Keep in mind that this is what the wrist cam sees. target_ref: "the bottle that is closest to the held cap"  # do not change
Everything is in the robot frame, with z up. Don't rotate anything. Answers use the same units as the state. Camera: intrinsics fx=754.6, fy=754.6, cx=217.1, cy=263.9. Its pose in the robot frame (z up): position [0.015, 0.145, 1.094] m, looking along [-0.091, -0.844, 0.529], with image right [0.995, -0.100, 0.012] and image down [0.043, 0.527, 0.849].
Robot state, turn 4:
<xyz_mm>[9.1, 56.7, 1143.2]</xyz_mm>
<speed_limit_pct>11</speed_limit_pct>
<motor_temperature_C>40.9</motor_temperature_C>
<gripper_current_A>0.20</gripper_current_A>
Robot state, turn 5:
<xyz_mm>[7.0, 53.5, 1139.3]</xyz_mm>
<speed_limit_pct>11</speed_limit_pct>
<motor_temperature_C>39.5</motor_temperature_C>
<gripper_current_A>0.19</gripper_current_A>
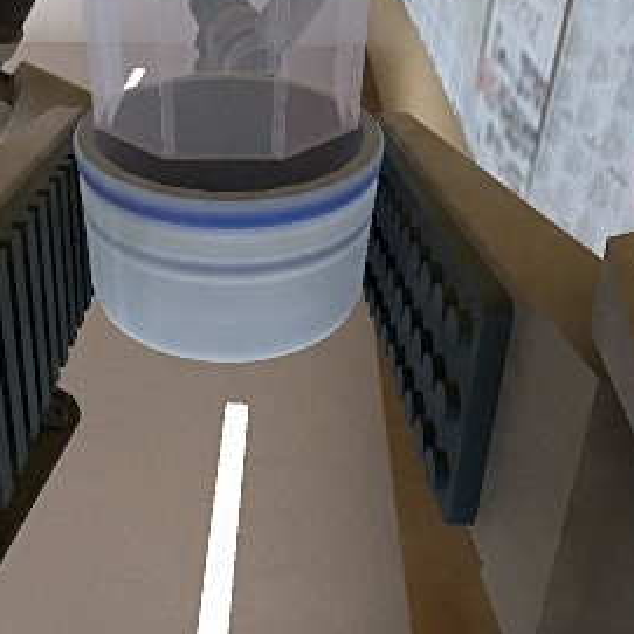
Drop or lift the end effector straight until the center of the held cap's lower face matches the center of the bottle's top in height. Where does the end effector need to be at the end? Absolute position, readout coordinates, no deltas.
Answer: [7.0, 53.5, 1136.7]

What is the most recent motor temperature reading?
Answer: 39.5 C

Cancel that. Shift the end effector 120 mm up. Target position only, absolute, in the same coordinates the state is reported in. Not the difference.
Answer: [7.0, 53.5, 1259.3]

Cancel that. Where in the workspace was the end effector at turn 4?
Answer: [9.1, 56.7, 1143.2]
